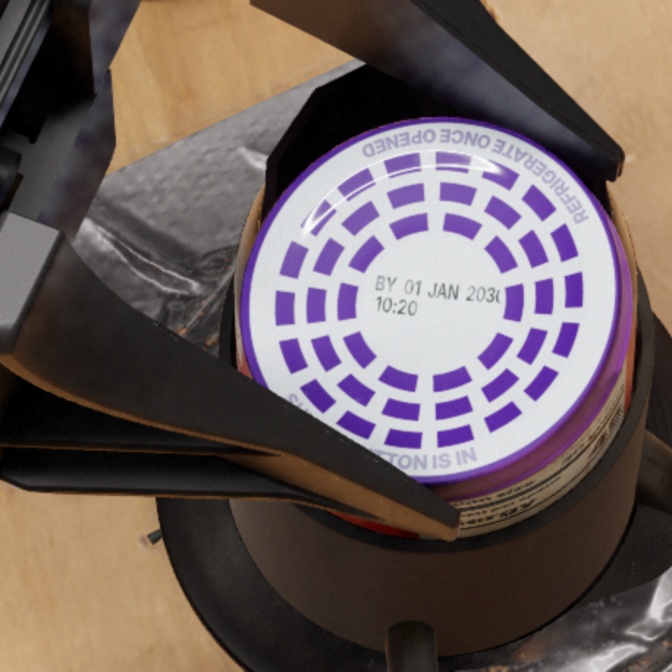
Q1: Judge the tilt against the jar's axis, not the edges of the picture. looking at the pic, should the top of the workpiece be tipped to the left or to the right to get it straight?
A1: right
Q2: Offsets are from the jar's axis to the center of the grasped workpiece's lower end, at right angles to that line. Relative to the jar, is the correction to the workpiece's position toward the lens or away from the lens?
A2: Away from the lens
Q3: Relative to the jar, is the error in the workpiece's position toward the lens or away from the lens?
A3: Toward the lens
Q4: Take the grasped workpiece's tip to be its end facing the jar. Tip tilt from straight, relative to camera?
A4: 2° away from the camera.
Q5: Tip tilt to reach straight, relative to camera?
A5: 2° toward the camera.
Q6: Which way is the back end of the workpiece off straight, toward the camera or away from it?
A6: Toward the camera, by 2°.
